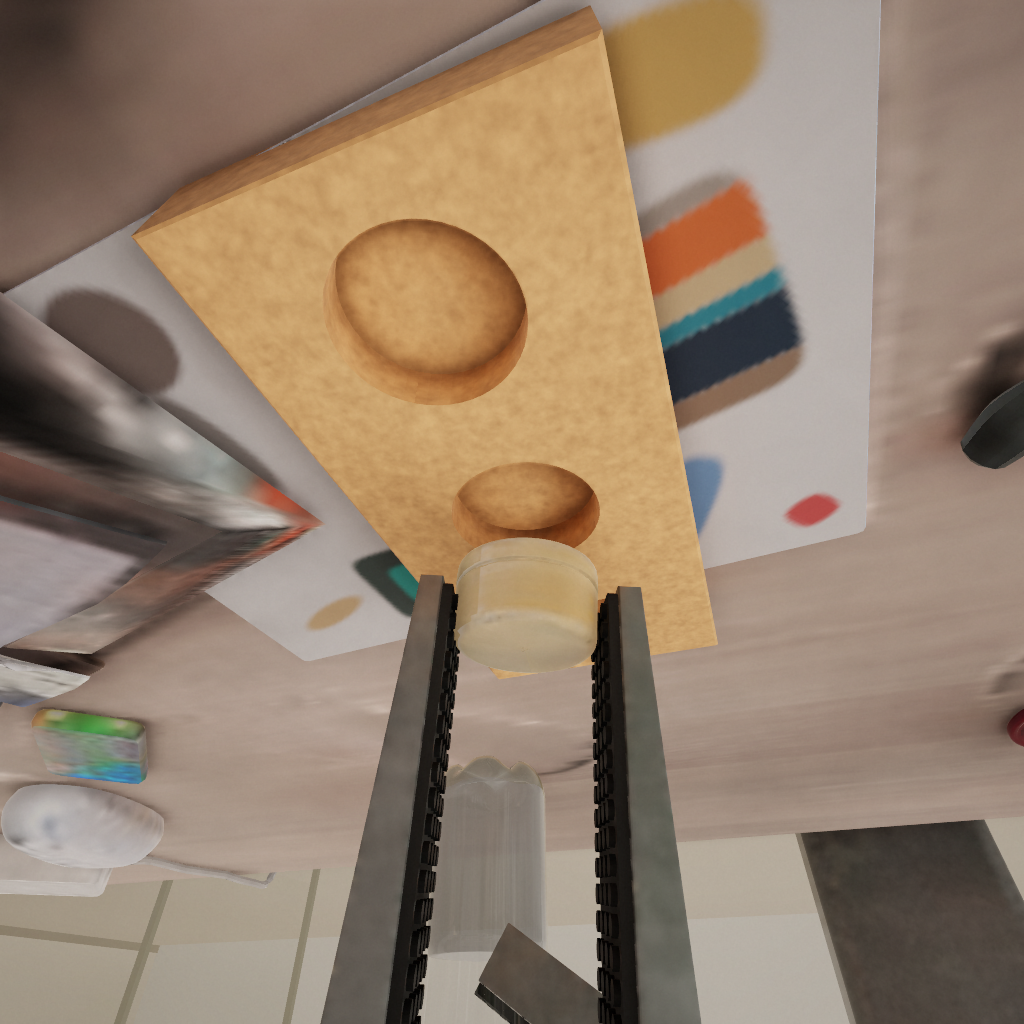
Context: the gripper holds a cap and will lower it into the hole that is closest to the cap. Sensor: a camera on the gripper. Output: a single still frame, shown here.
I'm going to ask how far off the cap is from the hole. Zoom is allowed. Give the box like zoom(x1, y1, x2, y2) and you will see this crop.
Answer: zoom(400, 410, 690, 700)
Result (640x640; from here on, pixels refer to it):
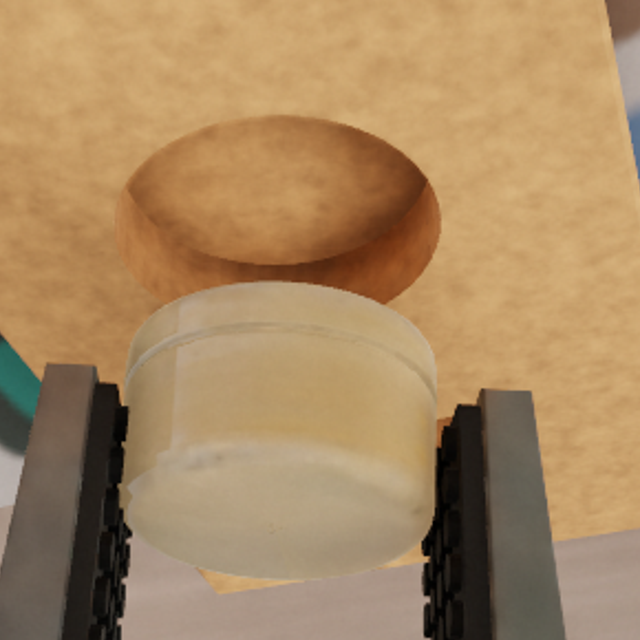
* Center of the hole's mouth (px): (277, 234)
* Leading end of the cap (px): (281, 363)
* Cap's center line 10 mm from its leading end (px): (277, 455)
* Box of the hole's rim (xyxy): [114, 115, 440, 332]
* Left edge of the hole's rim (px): (114, 236)
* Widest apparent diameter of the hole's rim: 326 px
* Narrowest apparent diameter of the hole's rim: 216 px
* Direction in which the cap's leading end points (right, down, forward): [0.05, -0.81, 0.59]
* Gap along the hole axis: 16.9 mm
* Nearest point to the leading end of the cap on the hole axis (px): (278, 363)
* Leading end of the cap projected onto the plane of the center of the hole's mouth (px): (279, 233)
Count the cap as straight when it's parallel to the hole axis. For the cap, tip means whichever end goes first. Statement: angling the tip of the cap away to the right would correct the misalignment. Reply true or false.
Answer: false
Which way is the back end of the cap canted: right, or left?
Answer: It's canted left.
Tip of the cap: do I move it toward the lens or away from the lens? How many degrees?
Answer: Away from the lens, 6°
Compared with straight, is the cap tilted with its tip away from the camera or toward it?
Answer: It's tilted with its tip toward the camera.
